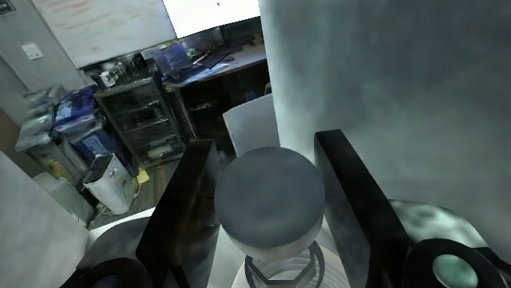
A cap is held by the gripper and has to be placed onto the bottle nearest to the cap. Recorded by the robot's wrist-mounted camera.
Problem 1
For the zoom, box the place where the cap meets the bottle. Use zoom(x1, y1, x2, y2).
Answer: zoom(220, 108, 400, 288)
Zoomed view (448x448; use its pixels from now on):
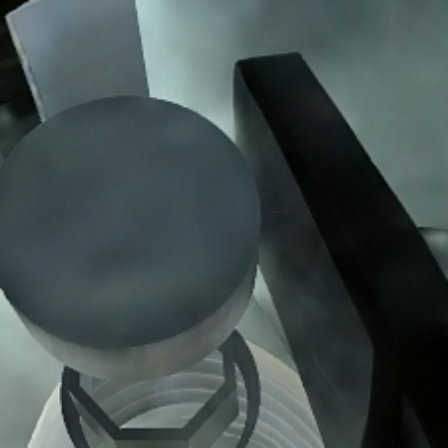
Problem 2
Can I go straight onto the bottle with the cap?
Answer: No. Tilt the cap's rear end 11.8° away from the viewer, pivoting on its leading end. Shift the cap 2.0 mm toward the viewer. Then guide it straight on.
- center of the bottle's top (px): (150, 354)
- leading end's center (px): (129, 250)
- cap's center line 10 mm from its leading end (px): (119, 209)
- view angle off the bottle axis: 27.8°
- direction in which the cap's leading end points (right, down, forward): [0.15, 0.60, 0.78]
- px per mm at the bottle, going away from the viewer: 7.4
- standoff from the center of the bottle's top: 19.7 mm
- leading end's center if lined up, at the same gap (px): (128, 266)
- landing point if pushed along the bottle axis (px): (150, 339)
